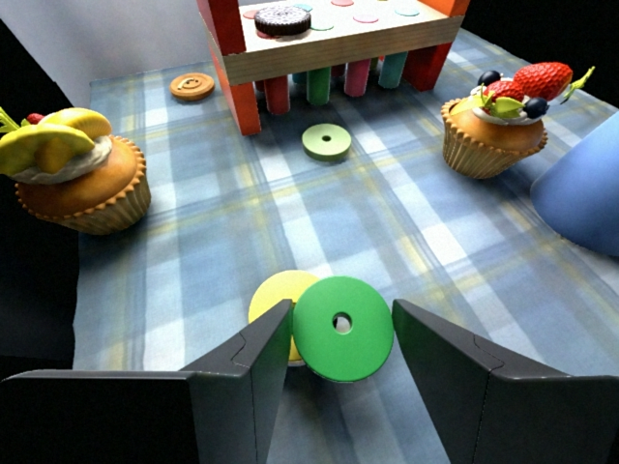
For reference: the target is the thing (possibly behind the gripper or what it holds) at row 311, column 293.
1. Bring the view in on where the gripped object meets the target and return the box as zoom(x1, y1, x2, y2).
zoom(180, 154, 490, 464)
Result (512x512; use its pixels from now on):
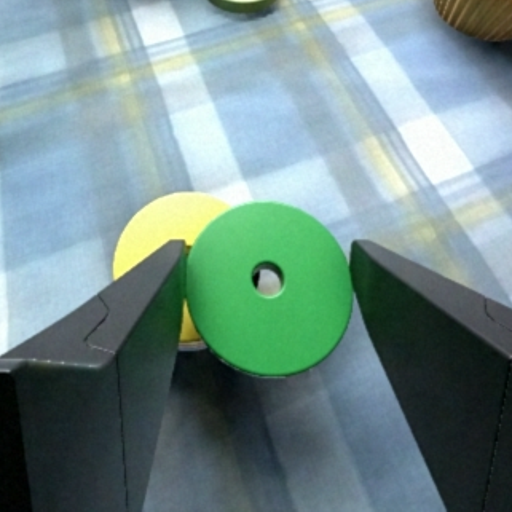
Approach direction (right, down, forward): [-0.01, 0.54, 0.84]
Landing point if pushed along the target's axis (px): (263, 289)
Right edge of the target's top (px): (261, 260)
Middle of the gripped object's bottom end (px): (265, 285)
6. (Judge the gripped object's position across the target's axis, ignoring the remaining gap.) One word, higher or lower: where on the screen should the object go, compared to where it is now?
higher
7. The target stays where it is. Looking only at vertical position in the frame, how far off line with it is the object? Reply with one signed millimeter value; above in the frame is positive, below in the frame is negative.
-8.3 mm
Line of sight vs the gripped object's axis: 13°
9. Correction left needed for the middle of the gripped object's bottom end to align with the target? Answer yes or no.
Yes
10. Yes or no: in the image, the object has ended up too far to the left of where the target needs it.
No
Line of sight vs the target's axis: 16°
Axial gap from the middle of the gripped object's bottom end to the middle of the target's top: 5.4 mm
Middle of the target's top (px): (187, 259)
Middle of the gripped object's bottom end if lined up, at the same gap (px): (186, 254)
